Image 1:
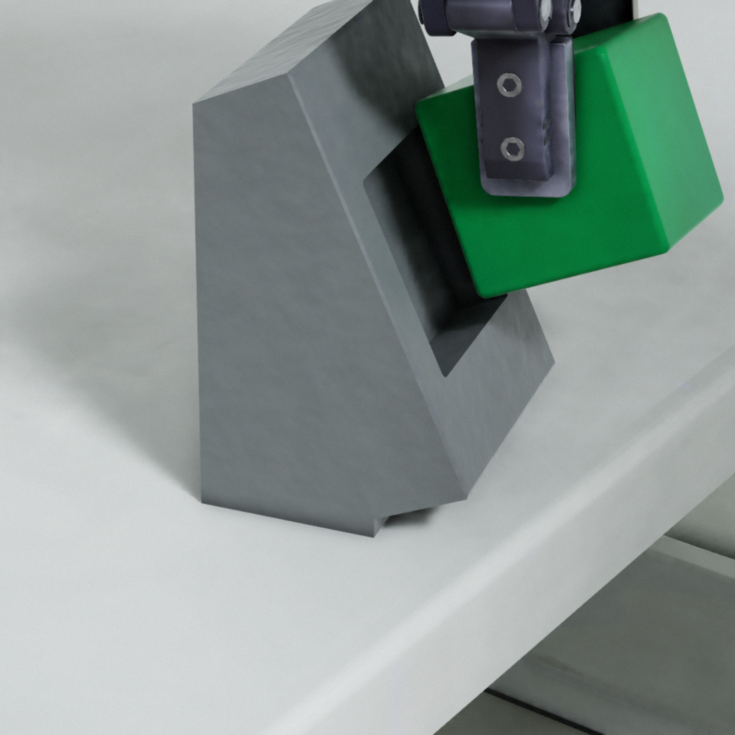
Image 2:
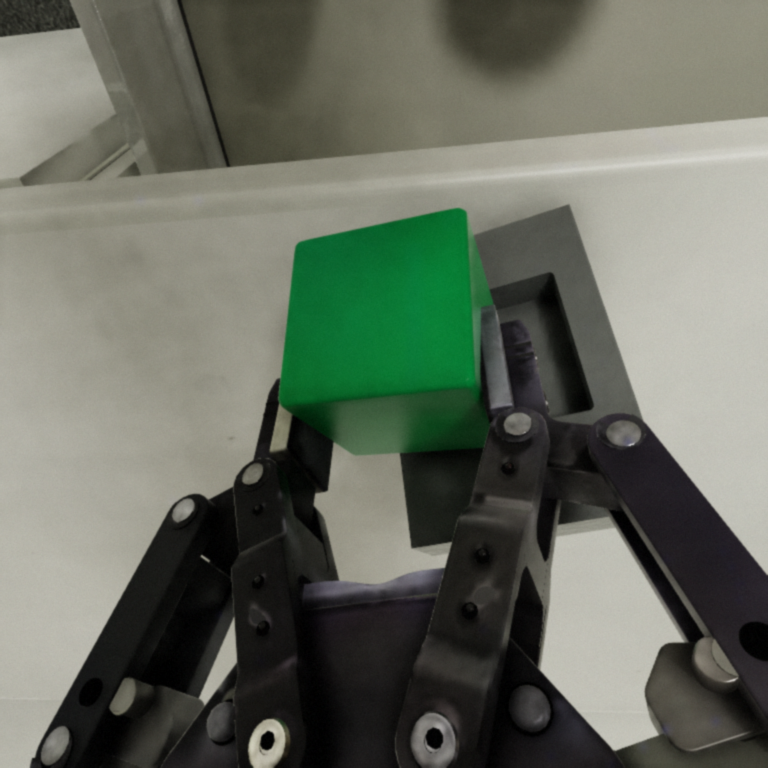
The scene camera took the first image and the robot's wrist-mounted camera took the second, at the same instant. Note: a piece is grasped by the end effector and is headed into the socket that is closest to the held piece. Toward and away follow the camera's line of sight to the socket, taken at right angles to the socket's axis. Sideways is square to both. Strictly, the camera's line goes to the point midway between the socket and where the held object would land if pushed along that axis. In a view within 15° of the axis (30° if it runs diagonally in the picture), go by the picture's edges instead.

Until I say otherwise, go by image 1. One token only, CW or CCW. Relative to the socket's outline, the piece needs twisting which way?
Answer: CCW
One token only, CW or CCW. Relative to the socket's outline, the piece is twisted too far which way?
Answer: CW
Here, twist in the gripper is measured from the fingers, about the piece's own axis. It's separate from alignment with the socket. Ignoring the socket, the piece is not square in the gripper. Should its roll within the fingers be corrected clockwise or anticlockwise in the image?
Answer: Anticlockwise
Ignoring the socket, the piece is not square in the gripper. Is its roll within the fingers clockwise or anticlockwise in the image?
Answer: Clockwise
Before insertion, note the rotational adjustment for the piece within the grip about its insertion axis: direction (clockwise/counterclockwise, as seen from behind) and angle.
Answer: Counterclockwise, 6°
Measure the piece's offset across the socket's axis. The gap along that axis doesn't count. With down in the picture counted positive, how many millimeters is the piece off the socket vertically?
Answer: -11 mm
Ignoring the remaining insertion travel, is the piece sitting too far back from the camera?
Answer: Yes.
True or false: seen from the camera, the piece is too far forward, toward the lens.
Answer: False
